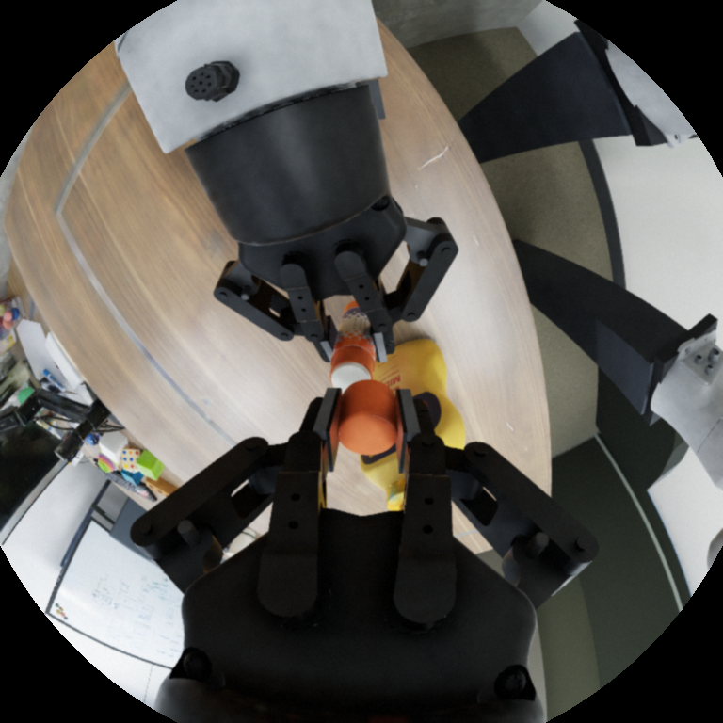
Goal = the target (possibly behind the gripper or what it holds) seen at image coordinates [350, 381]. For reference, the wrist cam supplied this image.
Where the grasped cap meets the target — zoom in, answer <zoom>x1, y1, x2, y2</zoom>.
<zoom>300, 320, 440, 460</zoom>
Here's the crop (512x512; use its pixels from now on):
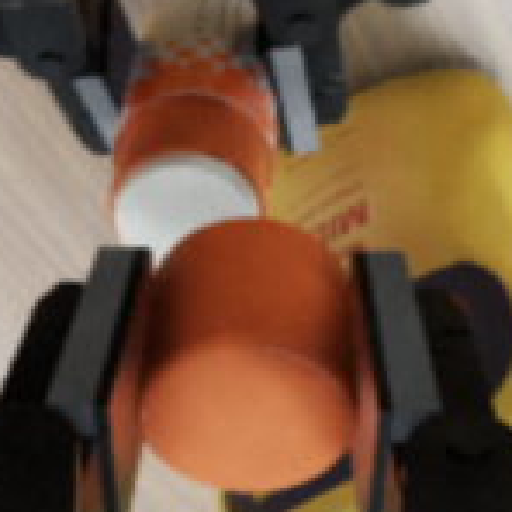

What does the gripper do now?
Swing the grasped cap's back end 3 degrees away from the camera, pivoting on its leading end. Shift the grasped cap 10.7 mm left and 2.7 mm away from the camera. Then slide it straight on.
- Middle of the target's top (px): (184, 223)
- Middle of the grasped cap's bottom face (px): (250, 298)
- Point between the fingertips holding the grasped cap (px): (250, 334)
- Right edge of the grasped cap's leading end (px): (349, 306)
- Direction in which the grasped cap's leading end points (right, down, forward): [0.04, -0.50, 0.87]

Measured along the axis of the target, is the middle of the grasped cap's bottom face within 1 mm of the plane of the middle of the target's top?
No
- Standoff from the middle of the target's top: 19.5 mm
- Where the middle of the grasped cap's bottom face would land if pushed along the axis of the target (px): (254, 215)
